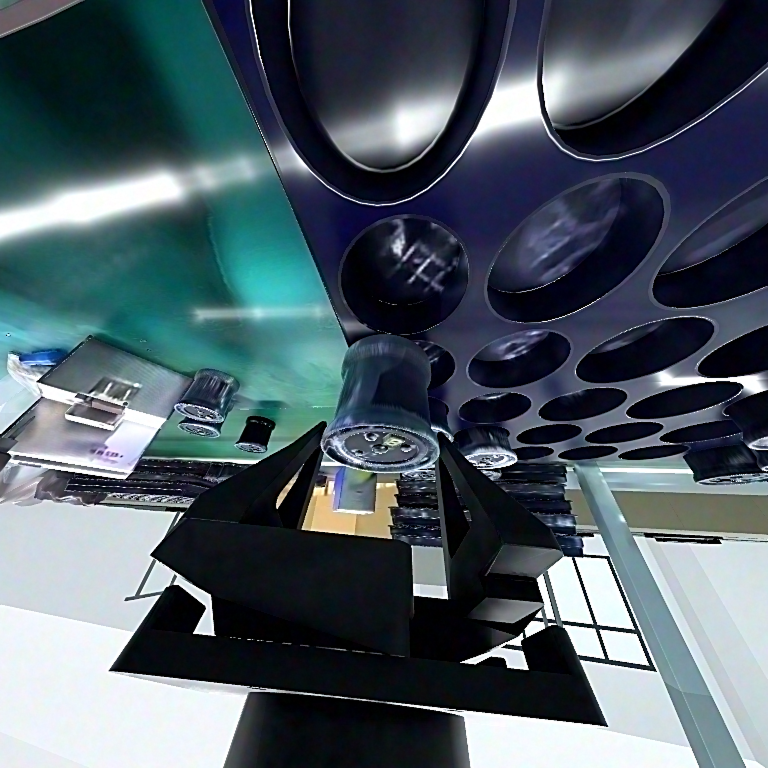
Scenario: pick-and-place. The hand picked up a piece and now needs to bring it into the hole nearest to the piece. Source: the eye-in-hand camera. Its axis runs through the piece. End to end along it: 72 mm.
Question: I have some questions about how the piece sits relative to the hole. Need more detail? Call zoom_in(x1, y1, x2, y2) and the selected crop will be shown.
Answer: zoom_in(220, 270, 440, 490)
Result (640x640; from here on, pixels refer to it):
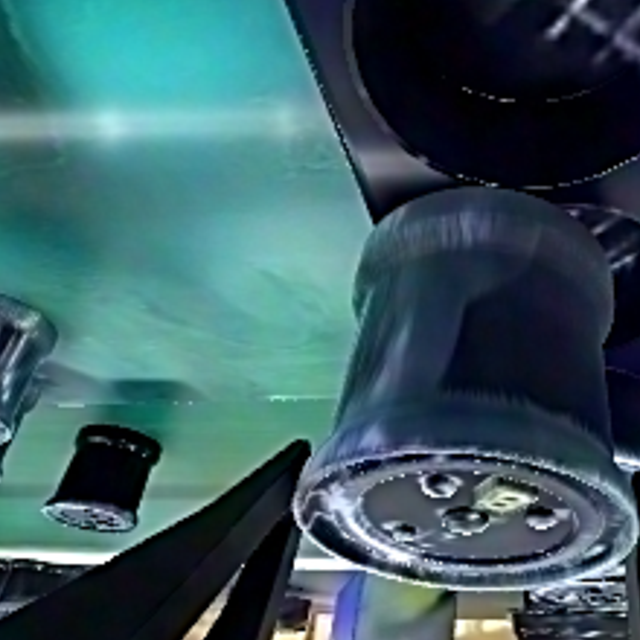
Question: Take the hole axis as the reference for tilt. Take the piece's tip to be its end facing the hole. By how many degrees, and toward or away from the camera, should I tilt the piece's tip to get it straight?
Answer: 5 degrees, toward the camera.
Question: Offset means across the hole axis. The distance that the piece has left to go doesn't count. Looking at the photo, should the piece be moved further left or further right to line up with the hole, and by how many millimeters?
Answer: Further right, 22 mm
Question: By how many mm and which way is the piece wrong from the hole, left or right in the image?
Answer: 22 mm left
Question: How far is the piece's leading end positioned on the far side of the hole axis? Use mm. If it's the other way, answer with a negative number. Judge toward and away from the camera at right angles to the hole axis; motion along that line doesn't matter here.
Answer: -12
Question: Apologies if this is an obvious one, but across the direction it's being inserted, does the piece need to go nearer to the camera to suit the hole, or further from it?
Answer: further
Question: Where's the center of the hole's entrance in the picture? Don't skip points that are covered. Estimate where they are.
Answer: (557, 291)
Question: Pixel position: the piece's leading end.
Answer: (484, 286)
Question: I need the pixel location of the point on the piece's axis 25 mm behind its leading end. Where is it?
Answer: (478, 356)
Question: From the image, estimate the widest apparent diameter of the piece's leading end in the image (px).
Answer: 253 px
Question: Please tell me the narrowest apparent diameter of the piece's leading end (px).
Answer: 177 px
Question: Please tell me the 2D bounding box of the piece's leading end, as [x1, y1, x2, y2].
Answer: [358, 184, 611, 362]
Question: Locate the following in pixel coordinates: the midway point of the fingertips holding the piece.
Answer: (469, 475)
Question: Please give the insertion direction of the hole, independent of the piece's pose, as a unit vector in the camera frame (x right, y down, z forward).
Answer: [0.06, -0.82, 0.57]
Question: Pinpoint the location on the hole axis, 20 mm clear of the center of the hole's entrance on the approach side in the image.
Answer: (559, 347)
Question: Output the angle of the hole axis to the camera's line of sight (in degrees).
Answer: 52°
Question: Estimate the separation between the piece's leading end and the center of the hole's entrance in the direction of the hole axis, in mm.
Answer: 8 mm
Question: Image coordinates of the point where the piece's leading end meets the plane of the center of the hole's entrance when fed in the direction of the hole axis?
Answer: (485, 264)
